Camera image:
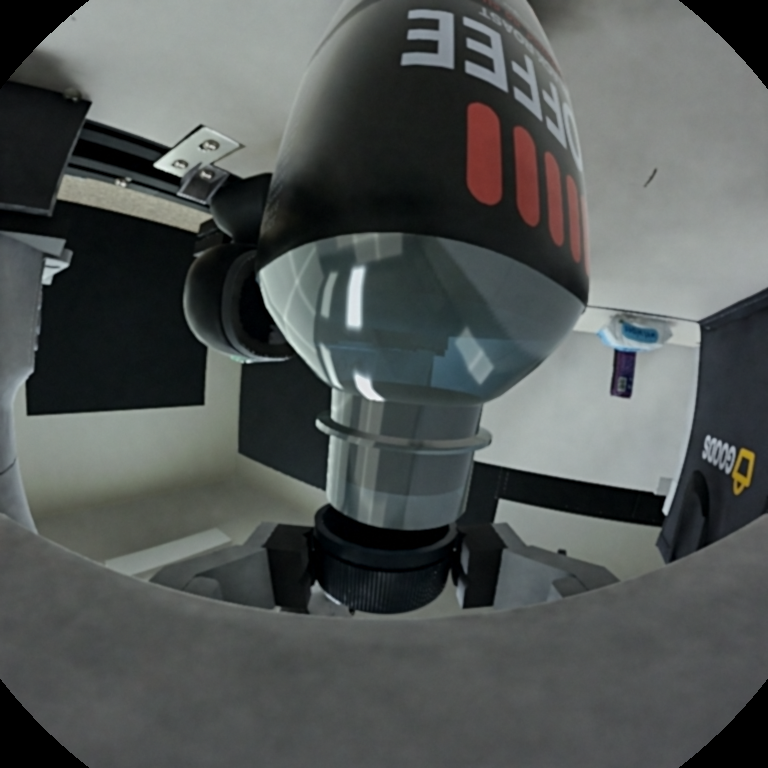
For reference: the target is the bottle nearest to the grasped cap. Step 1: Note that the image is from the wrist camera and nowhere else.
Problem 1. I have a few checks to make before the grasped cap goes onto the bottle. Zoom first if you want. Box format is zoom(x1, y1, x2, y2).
zoom(250, 400, 490, 640)
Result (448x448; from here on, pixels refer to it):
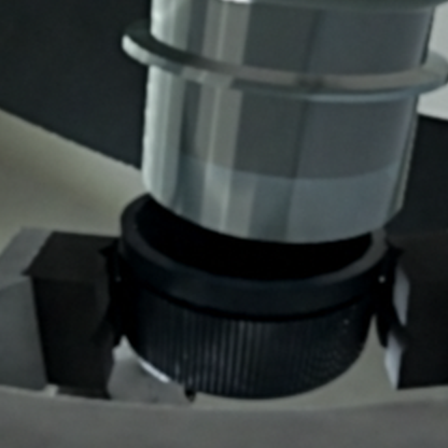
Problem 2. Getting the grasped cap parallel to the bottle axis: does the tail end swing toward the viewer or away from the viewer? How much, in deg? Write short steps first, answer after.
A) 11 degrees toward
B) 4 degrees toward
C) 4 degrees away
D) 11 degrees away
Leading end at [254, 223]
10 mm back along its center line: [248, 281]
If it were straight, that would be at [247, 279]
The difference has a component of 2.3 px toward the viewer
At about 3.46 px/mm, that's 2.3 / 3.46 = 0.7 mm
Its tail end leans asin(0.7 / 10) = 4° that way, so its leading end points away from the viewer
Answer: C
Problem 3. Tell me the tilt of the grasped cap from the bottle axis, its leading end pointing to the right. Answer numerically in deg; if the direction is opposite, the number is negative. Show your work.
Leading end at [254, 223]
10 mm back along its center line: [248, 281]
If it were straight, that would be at [247, 279]
The difference has a component of 1.8 px to the right
At about 6.62 px/mm, that's 1.8 / 6.62 = 0.3 mm
Its tail end leans asin(0.3 / 10) = 2° that way, so its leading end points to the left
Answer: -2
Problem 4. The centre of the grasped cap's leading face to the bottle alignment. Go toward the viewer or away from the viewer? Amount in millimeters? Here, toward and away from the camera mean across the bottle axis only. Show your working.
Leading end at [254, 223], bottle at [273, 179]
Gap along the axis ≈ 11.7 mm
Pushed straight on, it lands at [262, 151]
Its miss has a component of 26.6 px away from the viewer
Scale that way ≈ 2.79 px/mm
Offset = 26.6 / 2.79 = 9.5 mm
Answer: Toward, 9.5 mm
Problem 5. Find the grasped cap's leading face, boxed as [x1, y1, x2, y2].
[119, 178, 387, 289]
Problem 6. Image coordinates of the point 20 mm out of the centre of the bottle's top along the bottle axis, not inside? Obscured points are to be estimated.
[256, 306]
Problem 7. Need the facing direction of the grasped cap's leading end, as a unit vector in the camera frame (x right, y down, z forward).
[0.08, -1.00, -0.01]
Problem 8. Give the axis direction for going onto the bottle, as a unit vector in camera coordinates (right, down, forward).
[0.10, -0.99, -0.08]
